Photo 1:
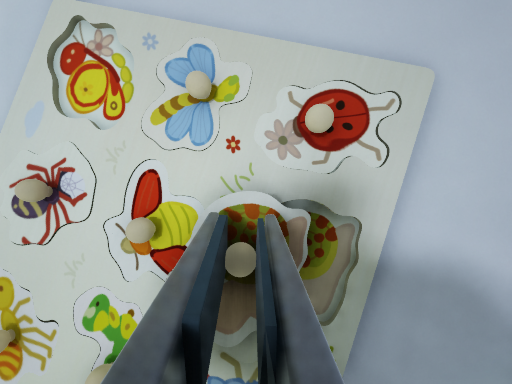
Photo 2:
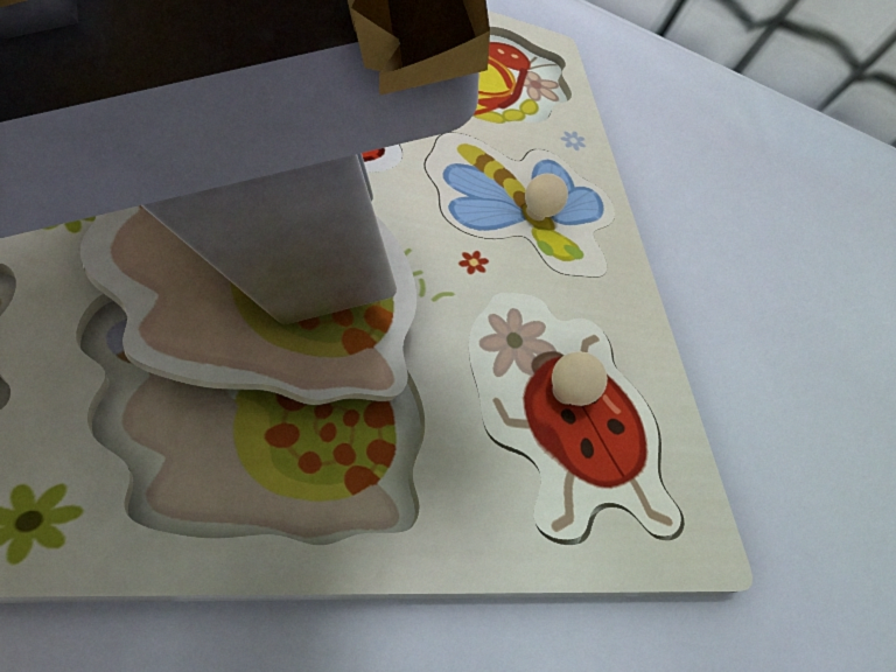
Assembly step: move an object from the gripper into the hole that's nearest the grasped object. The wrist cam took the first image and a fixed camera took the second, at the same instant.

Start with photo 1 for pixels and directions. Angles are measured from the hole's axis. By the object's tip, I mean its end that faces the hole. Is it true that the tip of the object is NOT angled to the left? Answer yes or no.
no

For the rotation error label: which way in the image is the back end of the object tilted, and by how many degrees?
Right, 9°

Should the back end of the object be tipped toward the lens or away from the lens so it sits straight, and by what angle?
Away from the lens, 7°

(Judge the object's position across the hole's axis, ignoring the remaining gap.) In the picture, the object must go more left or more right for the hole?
More right
